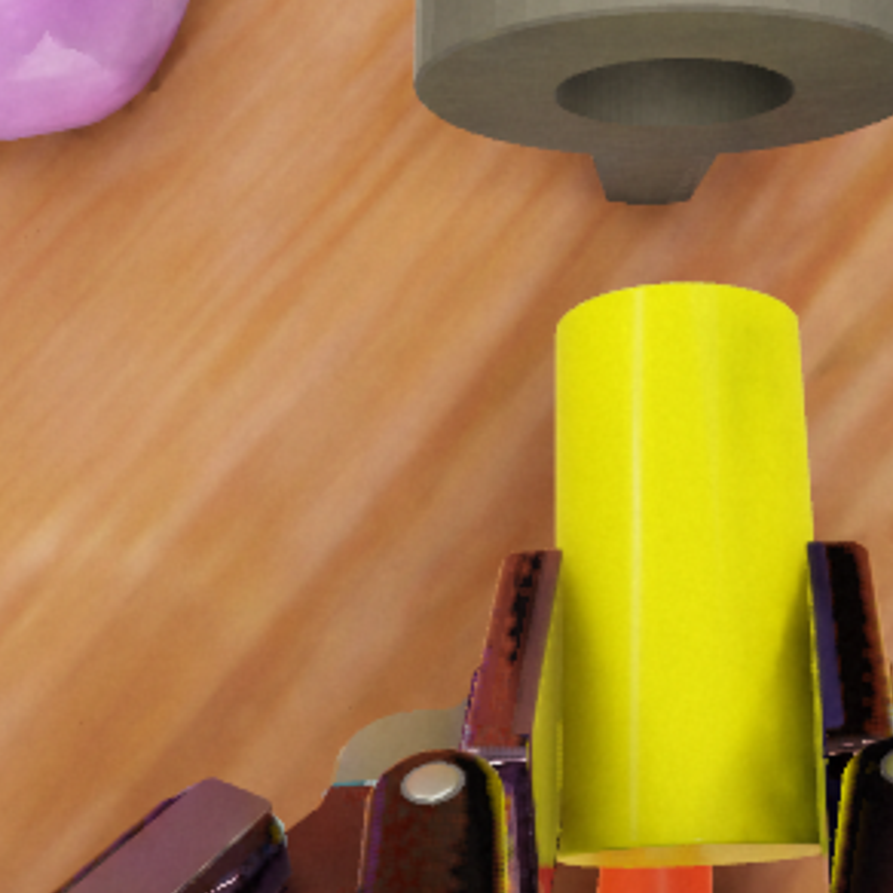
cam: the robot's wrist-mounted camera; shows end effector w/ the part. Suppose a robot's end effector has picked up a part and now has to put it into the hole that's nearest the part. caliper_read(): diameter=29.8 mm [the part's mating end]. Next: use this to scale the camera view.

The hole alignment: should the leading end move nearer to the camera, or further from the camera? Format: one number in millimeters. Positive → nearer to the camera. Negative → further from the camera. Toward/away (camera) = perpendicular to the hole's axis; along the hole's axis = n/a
-1.9

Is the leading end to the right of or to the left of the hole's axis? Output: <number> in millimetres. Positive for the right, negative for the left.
-0.4

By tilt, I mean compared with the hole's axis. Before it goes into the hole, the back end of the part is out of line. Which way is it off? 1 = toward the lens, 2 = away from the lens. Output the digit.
1

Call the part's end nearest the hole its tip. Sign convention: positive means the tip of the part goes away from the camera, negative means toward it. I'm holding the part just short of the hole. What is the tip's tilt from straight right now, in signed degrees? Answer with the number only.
12.9

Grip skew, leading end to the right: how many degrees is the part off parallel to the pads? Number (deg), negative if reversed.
-1.0

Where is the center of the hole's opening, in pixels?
(674, 94)

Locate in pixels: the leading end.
(677, 327)

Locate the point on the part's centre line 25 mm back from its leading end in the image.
(684, 530)

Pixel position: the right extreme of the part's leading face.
(797, 323)

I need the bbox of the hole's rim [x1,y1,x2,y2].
[553, 58, 794, 126]

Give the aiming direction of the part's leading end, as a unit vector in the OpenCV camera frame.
[-0.04, -0.88, 0.48]

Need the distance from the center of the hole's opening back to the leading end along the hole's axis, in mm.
30.5

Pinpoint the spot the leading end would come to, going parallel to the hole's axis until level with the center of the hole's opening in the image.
(671, 90)

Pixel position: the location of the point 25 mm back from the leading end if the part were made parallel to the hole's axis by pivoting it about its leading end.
(682, 537)

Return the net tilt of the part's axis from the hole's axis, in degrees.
12.9
